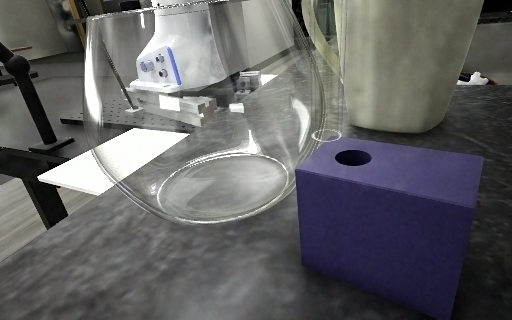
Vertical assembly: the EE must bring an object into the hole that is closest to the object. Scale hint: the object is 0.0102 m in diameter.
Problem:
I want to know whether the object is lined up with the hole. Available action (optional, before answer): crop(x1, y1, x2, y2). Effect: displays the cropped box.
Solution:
crop(240, 0, 440, 200)
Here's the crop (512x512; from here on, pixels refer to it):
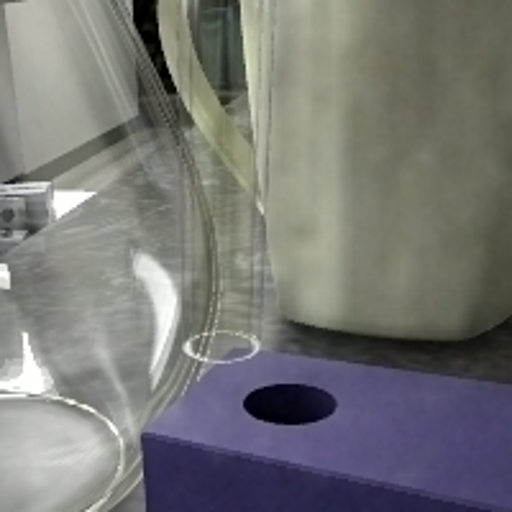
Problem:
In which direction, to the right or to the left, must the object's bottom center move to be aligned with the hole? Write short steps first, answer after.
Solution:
Bottom at (221, 346), hole at (289, 403)
Gap along the axis ≈ 8.7 mm
Pushed straight in, it lands at (222, 405)
Its miss has a component of 67.0 px to the left
Scale that way ≈ 7.65 px/mm
Offset = 67.0 / 7.65 = 8.8 mm
Answer: Right
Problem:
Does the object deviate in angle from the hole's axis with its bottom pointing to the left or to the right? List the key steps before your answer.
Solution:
Bottom at (221, 346)
30 mm back along its center line: (224, 108)
If it were straight, that would be at (215, 106)
The difference has a component of 9.0 px to the right
At about 8.99 px/mm, that's 9.0 / 8.99 = 1.0 mm
Its tail end leans asin(1.0 / 30) = 2° that way, so its bottom points to the left
Answer: Left
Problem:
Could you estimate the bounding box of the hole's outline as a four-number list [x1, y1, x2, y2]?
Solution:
[243, 383, 337, 424]
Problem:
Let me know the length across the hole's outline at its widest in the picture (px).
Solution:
94 px
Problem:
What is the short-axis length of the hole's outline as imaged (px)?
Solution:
41 px
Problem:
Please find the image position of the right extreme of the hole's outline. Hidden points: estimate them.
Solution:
(337, 403)
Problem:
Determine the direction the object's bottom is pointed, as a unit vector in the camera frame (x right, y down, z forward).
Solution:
[0.10, 0.86, 0.50]
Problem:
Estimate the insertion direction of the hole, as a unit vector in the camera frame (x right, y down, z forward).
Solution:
[0.12, 0.89, 0.45]
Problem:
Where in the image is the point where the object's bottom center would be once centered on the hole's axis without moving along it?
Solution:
(290, 343)
